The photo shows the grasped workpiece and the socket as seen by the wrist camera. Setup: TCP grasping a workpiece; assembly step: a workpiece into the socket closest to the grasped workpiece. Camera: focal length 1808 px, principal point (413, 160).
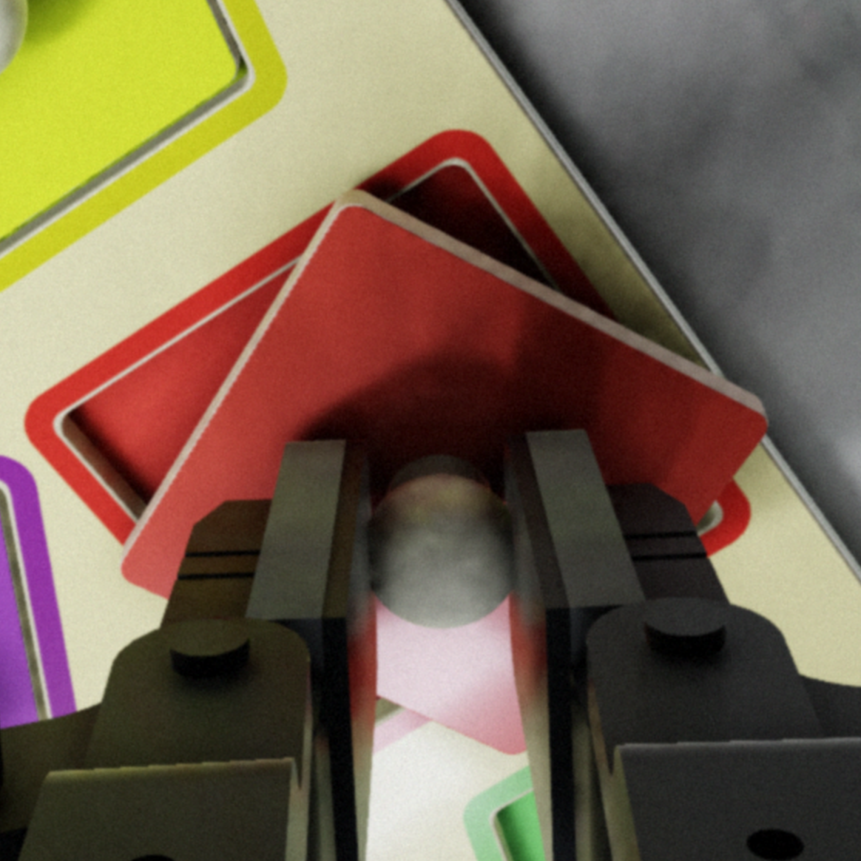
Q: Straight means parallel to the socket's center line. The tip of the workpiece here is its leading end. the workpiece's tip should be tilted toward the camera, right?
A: no
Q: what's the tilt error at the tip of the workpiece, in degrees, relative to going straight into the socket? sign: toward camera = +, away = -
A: +2°
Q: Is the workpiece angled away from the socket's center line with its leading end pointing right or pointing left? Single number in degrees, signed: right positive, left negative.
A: +1
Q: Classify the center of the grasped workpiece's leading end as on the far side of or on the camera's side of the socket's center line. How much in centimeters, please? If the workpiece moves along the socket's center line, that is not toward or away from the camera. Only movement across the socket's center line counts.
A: Camera's side, 0.01 cm
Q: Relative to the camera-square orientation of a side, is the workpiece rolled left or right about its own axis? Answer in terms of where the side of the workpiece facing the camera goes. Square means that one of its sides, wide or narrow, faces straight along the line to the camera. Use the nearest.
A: Right
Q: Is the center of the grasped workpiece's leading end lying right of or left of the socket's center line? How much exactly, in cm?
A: Right, 0.39 cm
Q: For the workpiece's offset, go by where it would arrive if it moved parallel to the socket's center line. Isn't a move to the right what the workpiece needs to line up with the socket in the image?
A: No
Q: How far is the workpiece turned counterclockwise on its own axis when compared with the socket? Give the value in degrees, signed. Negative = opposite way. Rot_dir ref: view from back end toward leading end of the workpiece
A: +25
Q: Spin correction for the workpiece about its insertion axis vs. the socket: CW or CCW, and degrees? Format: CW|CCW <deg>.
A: CW 25
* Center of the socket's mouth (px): (394, 470)
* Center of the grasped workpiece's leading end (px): (438, 479)
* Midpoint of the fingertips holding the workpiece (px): (441, 578)
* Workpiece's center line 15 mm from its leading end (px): (443, 581)
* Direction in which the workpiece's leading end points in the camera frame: [-0.02, -0.39, 0.92]
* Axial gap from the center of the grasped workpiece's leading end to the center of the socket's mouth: 0.22 cm
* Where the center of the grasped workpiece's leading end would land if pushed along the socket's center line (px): (437, 466)
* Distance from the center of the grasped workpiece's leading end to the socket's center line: 0.39 cm
